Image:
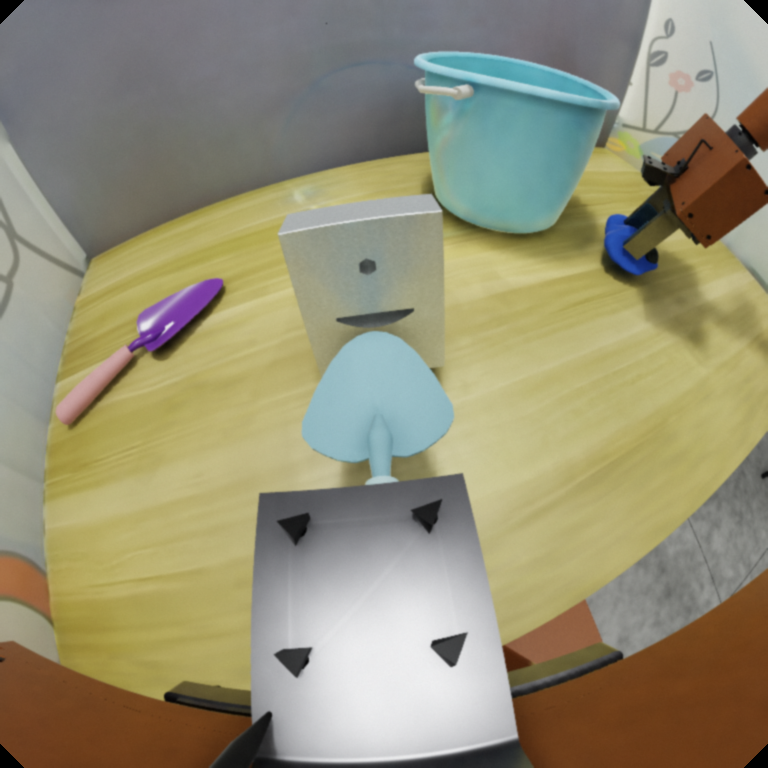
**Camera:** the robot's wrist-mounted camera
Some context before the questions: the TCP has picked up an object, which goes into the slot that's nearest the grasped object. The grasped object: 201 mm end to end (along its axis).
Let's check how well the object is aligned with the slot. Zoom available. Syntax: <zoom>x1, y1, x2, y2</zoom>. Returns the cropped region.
<zoom>240, 280, 470, 510</zoom>
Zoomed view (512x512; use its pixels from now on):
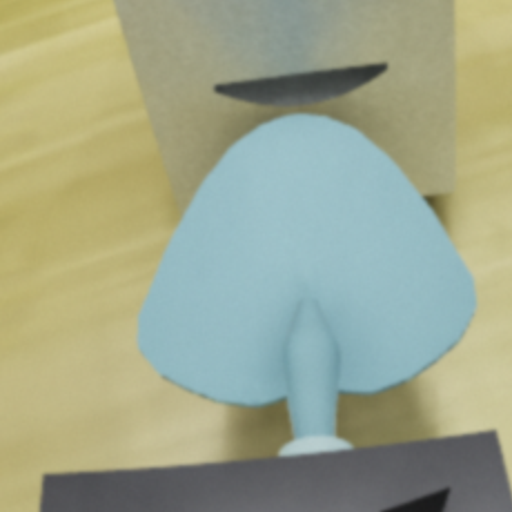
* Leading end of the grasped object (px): (292, 116)
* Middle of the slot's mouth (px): (302, 89)
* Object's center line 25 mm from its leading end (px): (297, 178)
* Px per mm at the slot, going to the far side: 2.9
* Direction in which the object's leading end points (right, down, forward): [-0.07, -0.73, 0.68]
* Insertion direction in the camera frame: [-0.06, -0.72, 0.70]
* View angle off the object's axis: 39°
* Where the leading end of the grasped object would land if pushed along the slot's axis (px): (292, 107)
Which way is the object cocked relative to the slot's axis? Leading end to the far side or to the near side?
Near side
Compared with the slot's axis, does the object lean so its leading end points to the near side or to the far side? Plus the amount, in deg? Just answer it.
2° to the near side
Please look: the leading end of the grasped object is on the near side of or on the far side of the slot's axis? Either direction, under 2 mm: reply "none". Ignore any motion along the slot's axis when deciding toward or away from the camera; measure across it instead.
Far side
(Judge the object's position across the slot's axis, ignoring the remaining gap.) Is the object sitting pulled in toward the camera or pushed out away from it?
Pushed out away from the camera, 5.9 mm.
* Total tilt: 2°
